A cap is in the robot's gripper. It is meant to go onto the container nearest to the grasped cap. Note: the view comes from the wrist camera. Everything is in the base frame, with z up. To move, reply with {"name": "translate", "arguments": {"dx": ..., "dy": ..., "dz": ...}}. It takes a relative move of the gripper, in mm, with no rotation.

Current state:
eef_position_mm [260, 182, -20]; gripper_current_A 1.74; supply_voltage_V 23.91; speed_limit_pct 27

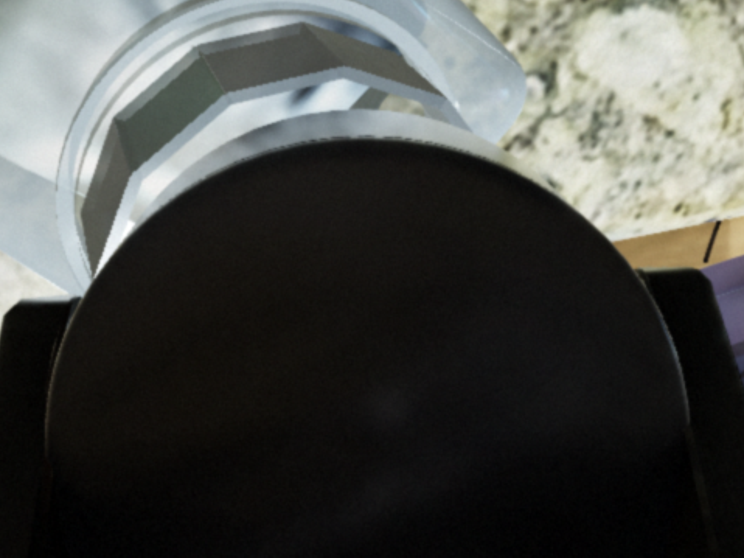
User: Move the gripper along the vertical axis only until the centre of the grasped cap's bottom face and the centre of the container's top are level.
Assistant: {"name": "translate", "arguments": {"dx": 0, "dy": 0, "dz": -15}}

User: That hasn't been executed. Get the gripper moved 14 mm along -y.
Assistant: {"name": "translate", "arguments": {"dx": 0, "dy": -14, "dz": 0}}
